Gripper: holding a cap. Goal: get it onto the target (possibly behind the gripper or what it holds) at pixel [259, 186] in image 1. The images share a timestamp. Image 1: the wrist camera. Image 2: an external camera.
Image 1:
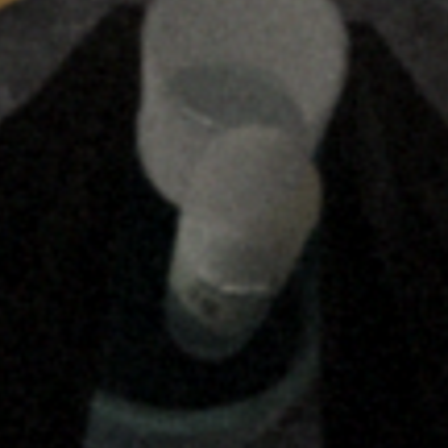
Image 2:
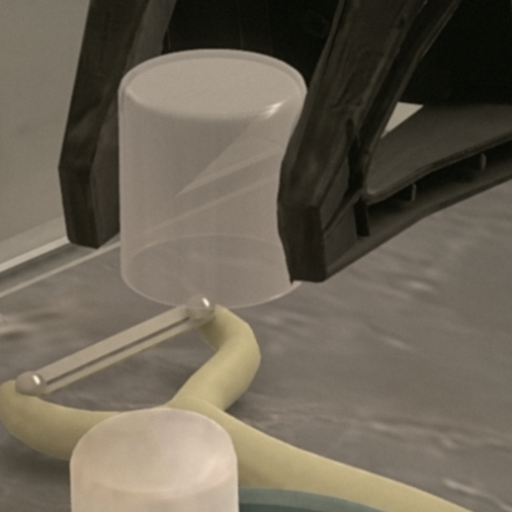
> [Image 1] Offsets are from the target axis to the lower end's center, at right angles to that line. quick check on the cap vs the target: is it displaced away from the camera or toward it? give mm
toward the camera, 3.9 mm

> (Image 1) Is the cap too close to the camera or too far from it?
Too close

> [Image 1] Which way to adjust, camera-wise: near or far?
Far.

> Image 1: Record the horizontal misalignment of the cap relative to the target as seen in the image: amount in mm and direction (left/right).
7.7 mm left

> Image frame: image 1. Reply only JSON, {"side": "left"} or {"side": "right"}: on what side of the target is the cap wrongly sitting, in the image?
{"side": "left"}
